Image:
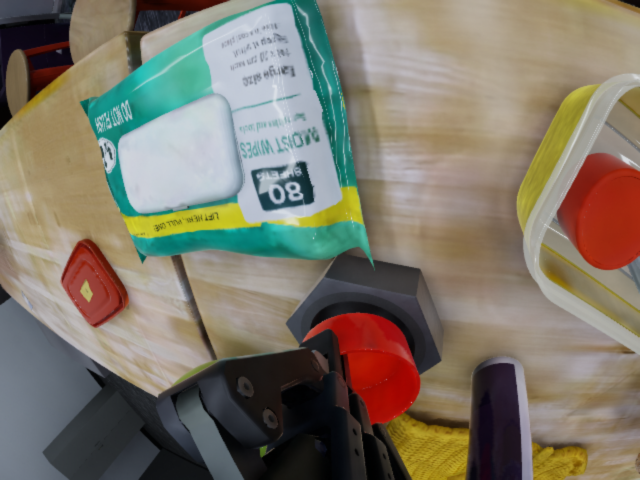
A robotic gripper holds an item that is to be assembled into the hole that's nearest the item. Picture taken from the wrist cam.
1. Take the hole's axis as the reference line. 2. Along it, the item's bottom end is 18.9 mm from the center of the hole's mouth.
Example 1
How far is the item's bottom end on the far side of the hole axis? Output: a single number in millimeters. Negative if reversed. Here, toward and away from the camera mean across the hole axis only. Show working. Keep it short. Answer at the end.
Leading end at x=353, y=354, hole at x=360, y=344
Gap along the axis ≈ 18.9 mm
Pushed straight in, it lands at x=360, y=335
Its miss has a component of 8.2 px toward the camera
Scale that way ≈ 0.96 px/mm
Offset = 8.2 / 0.96 = 8.5 mm
=> -8.5
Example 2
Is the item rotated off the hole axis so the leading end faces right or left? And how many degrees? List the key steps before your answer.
Leading end at x=353, y=354
30 mm back along its center line: x=357, y=388
If it were straight, that would be at x=339, y=389
The difference has a component of 15.6 px right
At about 1.69 px/mm, that's 15.6 / 1.69 = 9.2 mm
Its back end leans asin(9.2 / 30) = 18° that way, so its leading end points left
=> Left, 18°
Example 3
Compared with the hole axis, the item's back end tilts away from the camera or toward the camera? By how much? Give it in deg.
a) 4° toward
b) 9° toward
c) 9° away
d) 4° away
b
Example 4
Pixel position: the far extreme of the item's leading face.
x=343, y=388
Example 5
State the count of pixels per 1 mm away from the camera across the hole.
0.9
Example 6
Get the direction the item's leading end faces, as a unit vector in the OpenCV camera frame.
[0.02, -0.38, 0.93]
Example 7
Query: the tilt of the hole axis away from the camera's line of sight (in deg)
47°
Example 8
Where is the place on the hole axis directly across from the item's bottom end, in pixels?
x=353, y=363
